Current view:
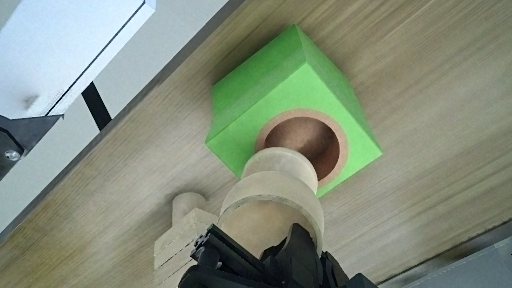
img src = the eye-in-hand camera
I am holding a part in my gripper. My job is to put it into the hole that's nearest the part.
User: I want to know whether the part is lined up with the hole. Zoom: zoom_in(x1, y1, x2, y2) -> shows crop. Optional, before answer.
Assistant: zoom_in(180, 80, 370, 270)
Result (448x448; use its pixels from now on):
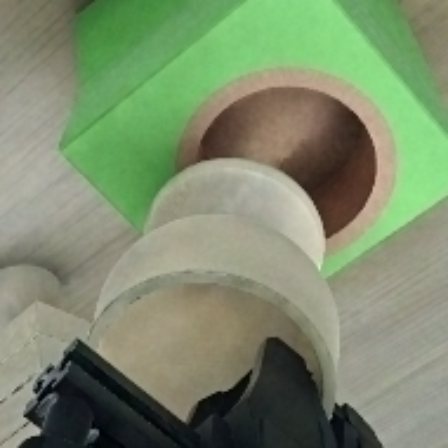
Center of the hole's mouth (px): (285, 170)
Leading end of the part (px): (233, 240)
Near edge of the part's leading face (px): (228, 156)
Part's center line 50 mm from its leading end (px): (211, 363)
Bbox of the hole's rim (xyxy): [195, 86, 376, 248]
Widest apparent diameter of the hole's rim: 182 px
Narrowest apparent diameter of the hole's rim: 161 px
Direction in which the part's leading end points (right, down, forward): [0.13, -0.38, 0.92]
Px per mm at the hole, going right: 4.2
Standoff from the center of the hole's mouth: 12 mm
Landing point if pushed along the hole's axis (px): (233, 215)
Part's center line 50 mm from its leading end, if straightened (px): (235, 375)
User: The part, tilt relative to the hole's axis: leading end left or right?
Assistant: Right
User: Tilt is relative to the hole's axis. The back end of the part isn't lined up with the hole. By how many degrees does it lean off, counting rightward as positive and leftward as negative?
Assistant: -4.8°
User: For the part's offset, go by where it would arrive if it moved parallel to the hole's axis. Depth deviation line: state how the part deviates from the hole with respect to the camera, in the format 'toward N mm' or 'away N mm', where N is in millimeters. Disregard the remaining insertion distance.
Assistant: away 12 mm
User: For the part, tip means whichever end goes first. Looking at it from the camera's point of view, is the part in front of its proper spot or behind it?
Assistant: behind
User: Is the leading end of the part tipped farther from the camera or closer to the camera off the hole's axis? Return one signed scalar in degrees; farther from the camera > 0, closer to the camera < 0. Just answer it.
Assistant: +3.4
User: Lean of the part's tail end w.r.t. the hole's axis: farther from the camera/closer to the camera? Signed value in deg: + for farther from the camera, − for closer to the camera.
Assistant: -3.4
